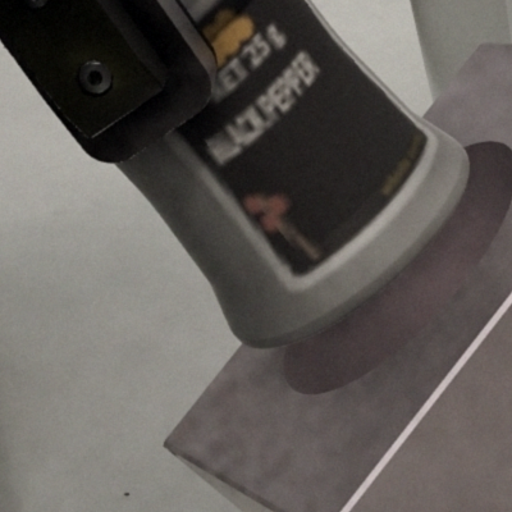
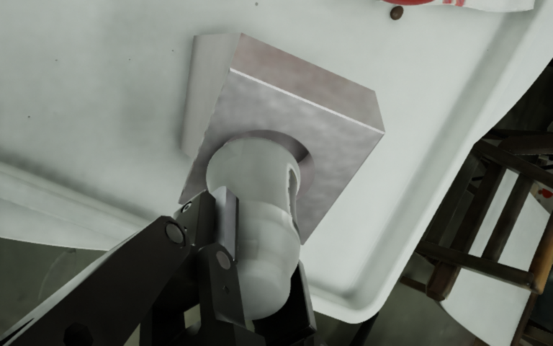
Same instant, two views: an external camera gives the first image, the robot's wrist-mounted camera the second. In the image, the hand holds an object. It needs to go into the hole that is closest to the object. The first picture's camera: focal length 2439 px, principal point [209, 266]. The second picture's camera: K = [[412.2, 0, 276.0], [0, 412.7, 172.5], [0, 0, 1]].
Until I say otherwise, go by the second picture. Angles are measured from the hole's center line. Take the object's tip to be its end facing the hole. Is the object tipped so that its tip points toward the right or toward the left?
Its tip points toward the left.

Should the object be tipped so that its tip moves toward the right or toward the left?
Its tip should move toward the right.

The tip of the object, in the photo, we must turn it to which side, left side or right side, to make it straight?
right

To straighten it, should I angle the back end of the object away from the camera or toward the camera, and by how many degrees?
Away from the camera, 6 degrees

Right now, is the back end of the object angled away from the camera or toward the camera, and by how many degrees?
Toward the camera, 6 degrees

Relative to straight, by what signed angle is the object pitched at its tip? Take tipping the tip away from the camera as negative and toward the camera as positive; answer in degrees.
-6°

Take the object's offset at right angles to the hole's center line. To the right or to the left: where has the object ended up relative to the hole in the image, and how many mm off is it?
To the left, 5.1 mm

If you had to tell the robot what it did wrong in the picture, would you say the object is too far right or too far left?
I'd say it's too far left.

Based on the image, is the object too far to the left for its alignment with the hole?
Yes
